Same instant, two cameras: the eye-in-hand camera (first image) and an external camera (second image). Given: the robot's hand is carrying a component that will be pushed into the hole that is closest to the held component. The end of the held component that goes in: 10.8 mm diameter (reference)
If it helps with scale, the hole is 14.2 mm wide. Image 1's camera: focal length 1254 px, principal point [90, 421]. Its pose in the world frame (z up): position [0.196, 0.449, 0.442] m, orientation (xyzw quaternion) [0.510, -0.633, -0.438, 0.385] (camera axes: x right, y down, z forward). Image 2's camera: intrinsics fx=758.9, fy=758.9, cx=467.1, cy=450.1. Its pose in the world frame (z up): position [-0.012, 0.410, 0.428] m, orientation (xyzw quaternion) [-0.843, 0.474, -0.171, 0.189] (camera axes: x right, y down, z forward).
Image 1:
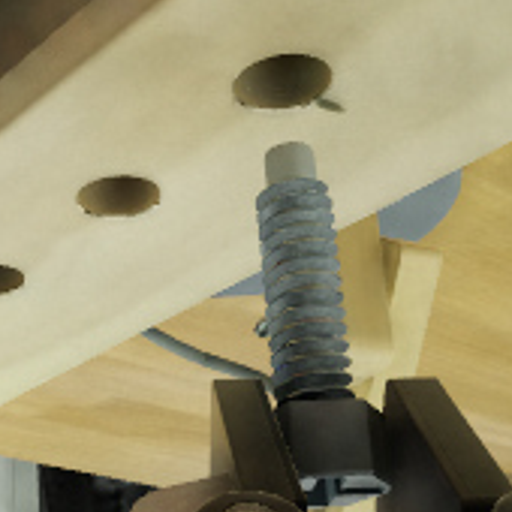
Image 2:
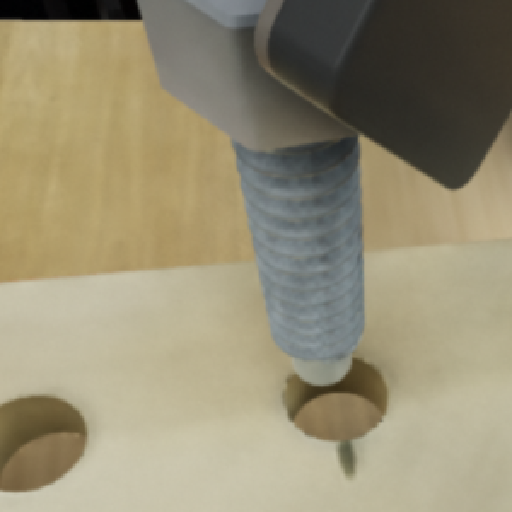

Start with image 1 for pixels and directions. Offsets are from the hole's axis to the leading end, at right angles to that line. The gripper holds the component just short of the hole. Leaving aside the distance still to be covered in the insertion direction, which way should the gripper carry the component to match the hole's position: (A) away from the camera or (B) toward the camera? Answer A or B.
B

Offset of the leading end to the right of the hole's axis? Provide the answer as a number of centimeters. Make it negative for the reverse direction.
0.0

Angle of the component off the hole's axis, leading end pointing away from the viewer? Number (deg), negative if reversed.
-1
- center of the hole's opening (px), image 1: [283, 84]
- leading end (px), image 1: [288, 152]
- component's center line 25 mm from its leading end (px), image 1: [305, 310]
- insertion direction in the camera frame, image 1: [-0.04, -0.95, 0.32]
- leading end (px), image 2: [322, 363]
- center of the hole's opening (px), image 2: [336, 395]
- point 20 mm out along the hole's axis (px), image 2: [330, 303]
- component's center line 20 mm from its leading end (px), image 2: [309, 254]
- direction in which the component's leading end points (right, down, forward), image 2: [-0.10, 0.47, 0.88]
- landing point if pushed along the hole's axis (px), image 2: [326, 406]
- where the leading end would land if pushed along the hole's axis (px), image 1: [282, 92]

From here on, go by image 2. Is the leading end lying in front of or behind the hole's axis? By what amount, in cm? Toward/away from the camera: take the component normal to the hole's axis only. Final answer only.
0.2 cm in front

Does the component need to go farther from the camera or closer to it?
Farther from the camera, by 2 mm.
